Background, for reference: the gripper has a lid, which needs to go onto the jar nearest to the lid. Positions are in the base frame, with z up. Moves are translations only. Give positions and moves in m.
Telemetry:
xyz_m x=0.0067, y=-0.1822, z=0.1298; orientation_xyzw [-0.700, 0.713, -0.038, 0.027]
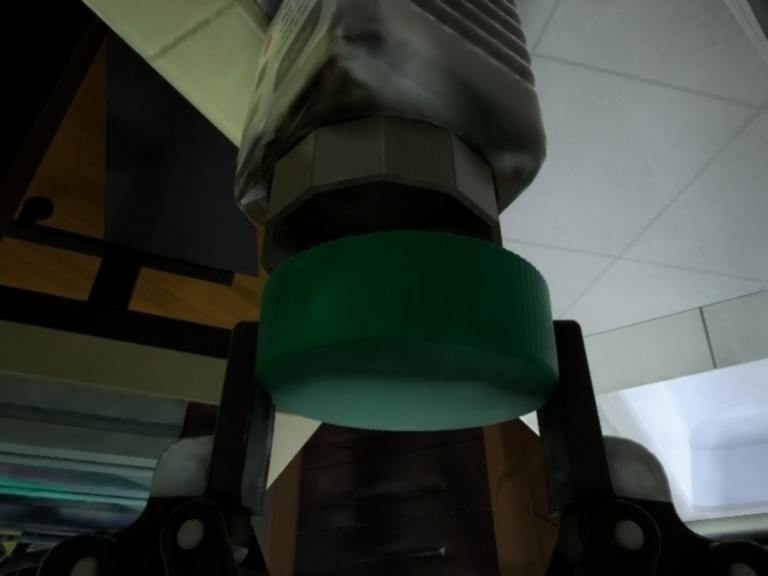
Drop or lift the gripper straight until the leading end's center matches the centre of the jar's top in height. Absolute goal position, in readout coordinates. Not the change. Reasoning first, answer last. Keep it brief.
Now at x=0.0067, y=-0.1822, z=0.1298
Move by x=0.0000, y=0.0000, z=-0.0115
x: 0.0067 + 0.0000 = 0.0067
y: -0.1822 + 0.0000 = -0.1822
z: 0.1298 - 0.0115 = 0.1183
Final answer: x=0.0067, y=-0.1822, z=0.1183
